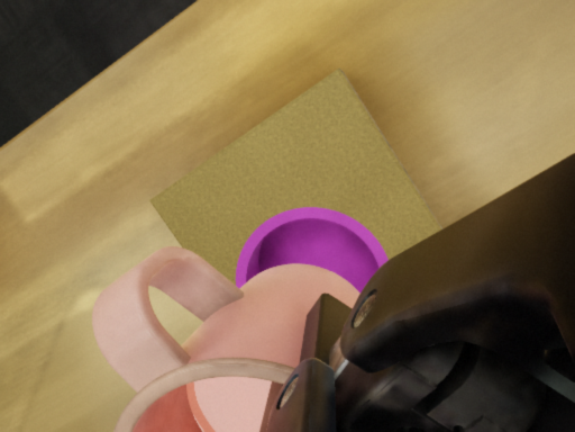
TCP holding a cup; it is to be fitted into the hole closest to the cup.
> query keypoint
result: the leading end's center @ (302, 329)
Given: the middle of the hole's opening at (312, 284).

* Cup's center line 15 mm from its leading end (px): (294, 355)
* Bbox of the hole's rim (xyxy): [246, 218, 381, 347]
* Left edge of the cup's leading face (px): (232, 307)
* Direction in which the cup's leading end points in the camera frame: [0.18, -0.31, 0.93]
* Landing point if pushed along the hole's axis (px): (318, 273)
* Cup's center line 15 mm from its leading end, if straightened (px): (295, 351)

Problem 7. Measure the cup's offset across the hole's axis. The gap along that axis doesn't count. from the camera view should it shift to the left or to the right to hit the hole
to the left

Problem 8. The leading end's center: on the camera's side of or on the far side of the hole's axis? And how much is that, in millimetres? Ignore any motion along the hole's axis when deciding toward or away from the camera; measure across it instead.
5.6 mm to the camera's side

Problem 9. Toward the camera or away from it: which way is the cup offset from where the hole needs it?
Toward

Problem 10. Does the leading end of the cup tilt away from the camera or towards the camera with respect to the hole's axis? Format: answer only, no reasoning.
Towards

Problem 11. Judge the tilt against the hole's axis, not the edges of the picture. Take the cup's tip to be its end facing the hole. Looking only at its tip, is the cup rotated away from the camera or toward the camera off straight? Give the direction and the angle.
Toward the camera, 6°
